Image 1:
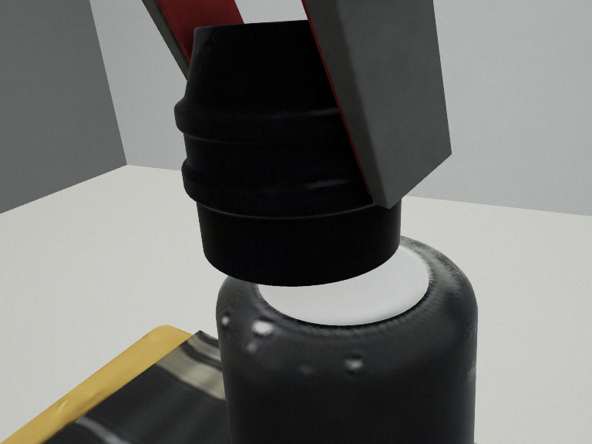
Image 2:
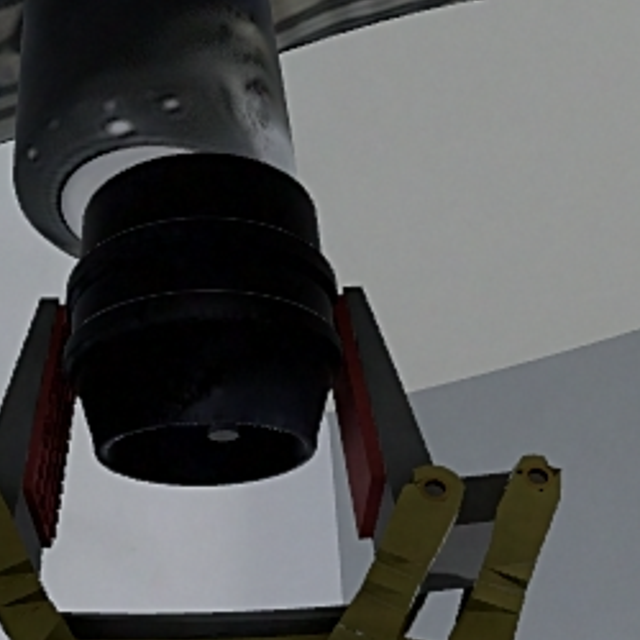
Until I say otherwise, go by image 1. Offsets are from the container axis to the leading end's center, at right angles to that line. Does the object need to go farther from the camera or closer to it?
Closer to the camera, by 6.5 mm.

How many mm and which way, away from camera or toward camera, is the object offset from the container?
6.5 mm away from the camera.

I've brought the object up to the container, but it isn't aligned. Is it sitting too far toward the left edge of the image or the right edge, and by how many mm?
The left edge, 11.3 mm

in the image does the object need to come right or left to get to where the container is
right
